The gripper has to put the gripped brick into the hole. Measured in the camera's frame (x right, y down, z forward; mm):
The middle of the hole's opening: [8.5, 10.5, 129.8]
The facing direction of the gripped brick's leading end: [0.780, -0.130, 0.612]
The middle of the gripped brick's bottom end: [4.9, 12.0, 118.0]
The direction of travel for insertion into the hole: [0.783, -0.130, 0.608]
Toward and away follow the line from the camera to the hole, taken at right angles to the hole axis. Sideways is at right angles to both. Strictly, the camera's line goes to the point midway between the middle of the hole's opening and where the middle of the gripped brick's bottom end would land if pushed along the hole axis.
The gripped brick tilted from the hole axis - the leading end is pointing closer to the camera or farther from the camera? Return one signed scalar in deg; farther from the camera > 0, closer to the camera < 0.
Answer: 0.3

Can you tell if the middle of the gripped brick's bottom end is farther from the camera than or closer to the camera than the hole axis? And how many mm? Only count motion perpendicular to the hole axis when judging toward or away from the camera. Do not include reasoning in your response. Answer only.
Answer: 7.0 mm closer

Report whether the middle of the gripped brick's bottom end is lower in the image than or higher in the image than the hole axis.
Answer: Lower
